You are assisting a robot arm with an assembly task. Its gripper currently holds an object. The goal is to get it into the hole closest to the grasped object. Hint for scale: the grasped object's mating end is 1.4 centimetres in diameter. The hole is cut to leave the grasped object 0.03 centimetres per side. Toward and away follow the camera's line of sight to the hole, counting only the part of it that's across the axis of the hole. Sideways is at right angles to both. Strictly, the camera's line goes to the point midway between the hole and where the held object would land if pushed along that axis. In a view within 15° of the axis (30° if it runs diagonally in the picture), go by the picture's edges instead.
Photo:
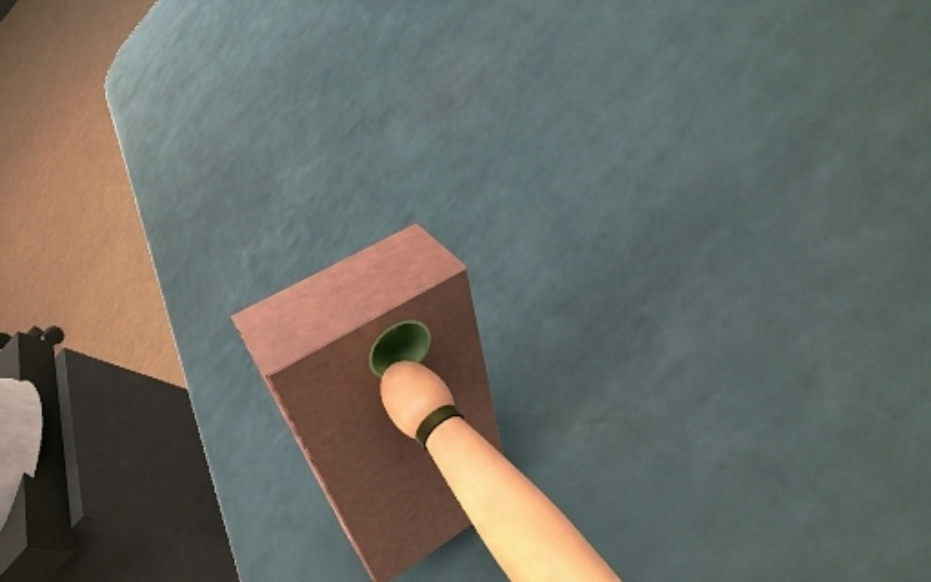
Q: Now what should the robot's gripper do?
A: Tilt the object's back end 10° nearer to the camera, pivoting on its leading end. Move the object 4.3 mm to the right and 2.3 mm nearer to the camera. Then push it straight in.
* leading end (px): [391, 369]
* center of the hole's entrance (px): [400, 350]
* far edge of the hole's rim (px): [413, 366]
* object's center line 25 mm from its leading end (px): [455, 447]
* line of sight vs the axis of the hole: 47°
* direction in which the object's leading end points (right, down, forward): [-0.60, -0.59, 0.54]
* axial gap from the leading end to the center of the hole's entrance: 0.7 mm
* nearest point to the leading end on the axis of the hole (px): [401, 351]
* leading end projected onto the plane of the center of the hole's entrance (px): [390, 367]
